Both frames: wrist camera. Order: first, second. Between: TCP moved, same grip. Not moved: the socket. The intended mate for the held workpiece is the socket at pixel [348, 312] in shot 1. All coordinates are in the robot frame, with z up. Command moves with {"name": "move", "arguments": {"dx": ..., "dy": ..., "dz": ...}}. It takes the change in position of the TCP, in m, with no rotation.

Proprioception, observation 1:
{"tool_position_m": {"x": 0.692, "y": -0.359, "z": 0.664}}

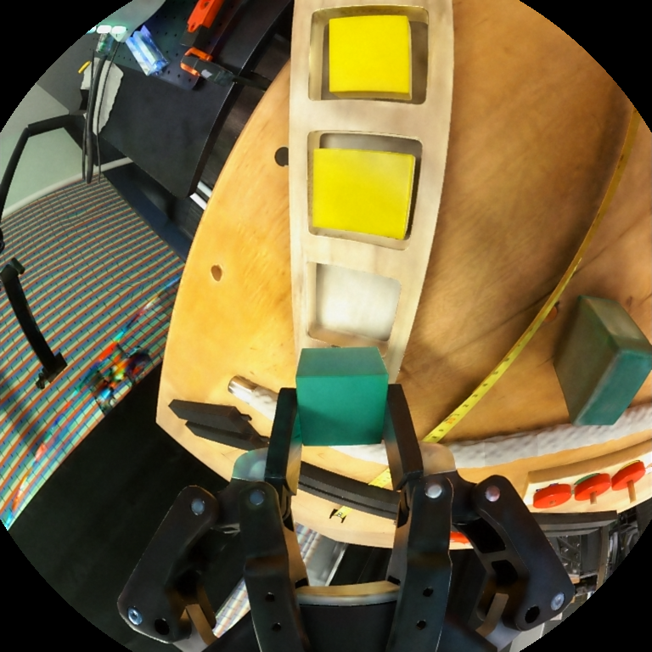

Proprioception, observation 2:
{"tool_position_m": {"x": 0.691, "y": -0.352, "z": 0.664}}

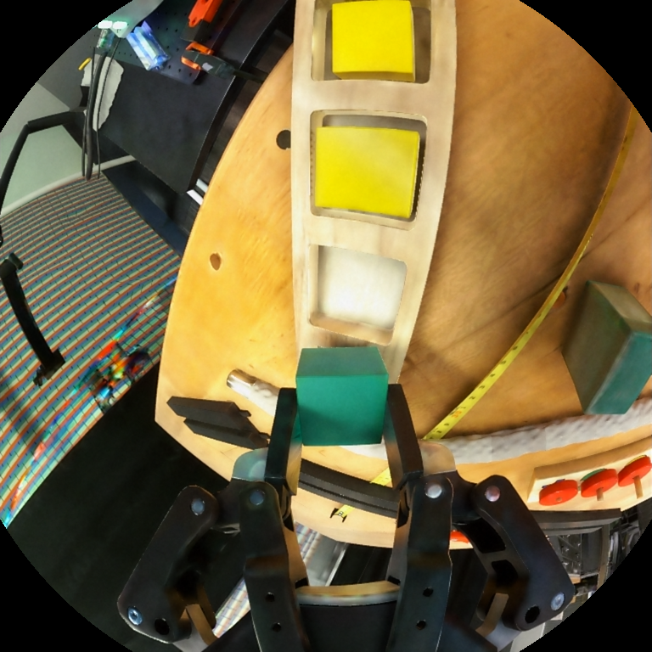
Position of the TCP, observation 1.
{"x": 0.692, "y": -0.359, "z": 0.664}
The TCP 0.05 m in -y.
{"name": "move", "arguments": {"dx": 0.000, "dy": -0.050, "dz": 0.000}}
